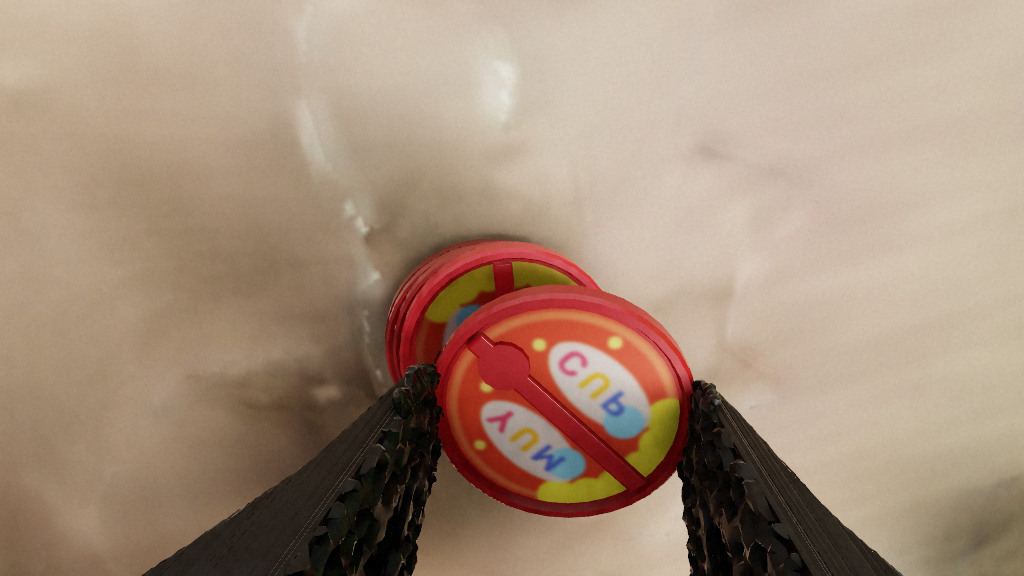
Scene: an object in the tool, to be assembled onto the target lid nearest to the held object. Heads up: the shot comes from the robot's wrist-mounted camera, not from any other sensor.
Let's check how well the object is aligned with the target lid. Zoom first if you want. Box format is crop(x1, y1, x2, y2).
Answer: crop(330, 90, 810, 570)
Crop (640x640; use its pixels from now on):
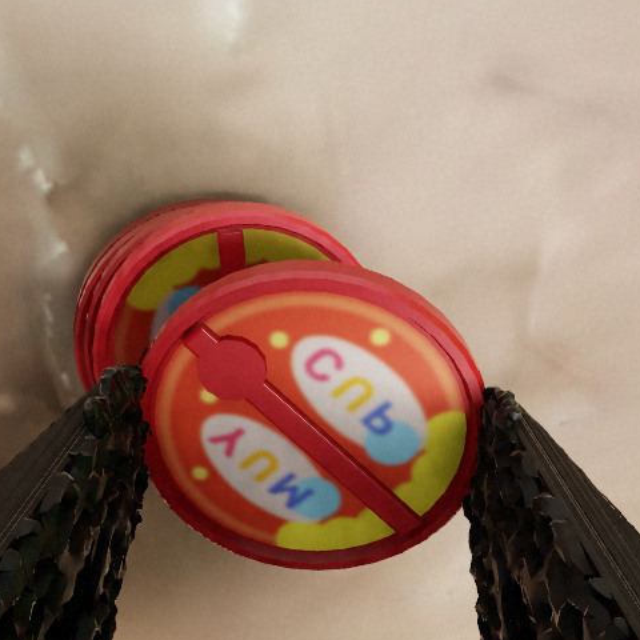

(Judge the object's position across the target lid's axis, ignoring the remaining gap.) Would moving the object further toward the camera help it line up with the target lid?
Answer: Yes

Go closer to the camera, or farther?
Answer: Closer.

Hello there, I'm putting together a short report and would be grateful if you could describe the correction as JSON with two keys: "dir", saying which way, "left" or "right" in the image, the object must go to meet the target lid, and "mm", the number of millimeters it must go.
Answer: {"dir": "left", "mm": 6}

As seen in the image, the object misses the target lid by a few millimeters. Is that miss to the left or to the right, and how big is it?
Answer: To the right, 6 mm

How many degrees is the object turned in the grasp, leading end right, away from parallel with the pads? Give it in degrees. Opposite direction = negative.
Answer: 0

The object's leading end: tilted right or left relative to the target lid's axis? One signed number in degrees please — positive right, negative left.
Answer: 15
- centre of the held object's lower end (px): [307, 419]
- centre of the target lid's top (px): [242, 354]
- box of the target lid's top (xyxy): [92, 210, 382, 481]
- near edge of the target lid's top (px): [188, 221]
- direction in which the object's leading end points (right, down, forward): [0.11, -0.39, 0.92]
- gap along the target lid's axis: 20 mm
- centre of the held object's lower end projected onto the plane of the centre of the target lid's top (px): [279, 358]
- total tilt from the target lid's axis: 15°
